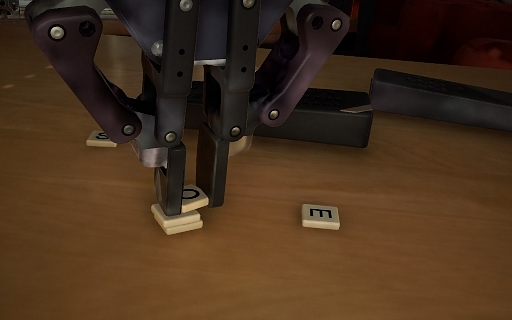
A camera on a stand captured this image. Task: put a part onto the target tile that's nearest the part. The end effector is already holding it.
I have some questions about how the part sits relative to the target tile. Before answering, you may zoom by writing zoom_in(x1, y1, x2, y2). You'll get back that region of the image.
zoom_in(110, 120, 250, 260)
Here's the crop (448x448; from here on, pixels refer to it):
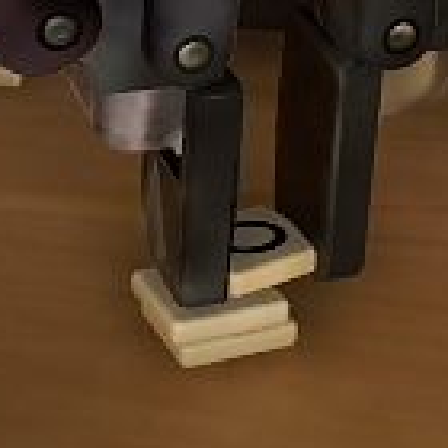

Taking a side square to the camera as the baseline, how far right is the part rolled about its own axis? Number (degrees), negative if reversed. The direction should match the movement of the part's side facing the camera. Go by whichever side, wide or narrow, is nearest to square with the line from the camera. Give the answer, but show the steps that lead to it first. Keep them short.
Across its lower end, its midline runs from (197, 277) to (298, 245)
Square to the camera, that would run from (186, 261) to (310, 261)
So it's rolled about 36° right
Answer: 36

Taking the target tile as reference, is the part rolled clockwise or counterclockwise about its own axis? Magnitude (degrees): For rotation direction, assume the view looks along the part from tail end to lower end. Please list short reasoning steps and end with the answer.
Across its lower end, its midline runs from (197, 277) to (298, 245)
Matched to the target tile, that would run from (190, 272) to (305, 250)
So it's rolled about 13° counterclockwise
Answer: counterclockwise, 13°

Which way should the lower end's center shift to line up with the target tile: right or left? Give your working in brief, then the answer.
Lower end at (248, 261), target tile at (210, 284)
Gap along the axis ≈ 1.9 mm
Pushed straight on, it lands at (248, 272)
Its miss has a component of 38.0 px right
Scale that way ≈ 6.63 px/mm
Offset = 38.0 / 6.63 = 5.7 mm
Answer: left

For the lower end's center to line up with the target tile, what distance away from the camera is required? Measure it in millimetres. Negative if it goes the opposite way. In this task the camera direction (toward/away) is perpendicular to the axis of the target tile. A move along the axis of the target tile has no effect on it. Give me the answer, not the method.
-4.0

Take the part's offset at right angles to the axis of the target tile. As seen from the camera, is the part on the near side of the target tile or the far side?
far

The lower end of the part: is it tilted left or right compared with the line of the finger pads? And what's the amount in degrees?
Hard to tell from this view: somewhere between 10° left and 19° right. I'd look again from closer, or from another side.

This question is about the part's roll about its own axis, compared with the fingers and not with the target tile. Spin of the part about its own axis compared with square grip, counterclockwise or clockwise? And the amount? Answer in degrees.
counterclockwise, 16°

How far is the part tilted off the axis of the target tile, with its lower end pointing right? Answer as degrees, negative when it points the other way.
1

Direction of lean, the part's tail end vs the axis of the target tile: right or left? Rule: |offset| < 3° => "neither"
neither
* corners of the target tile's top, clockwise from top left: (129, 267), (244, 246), (293, 301), (173, 325)
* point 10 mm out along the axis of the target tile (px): (211, 225)
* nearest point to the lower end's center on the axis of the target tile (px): (210, 273)
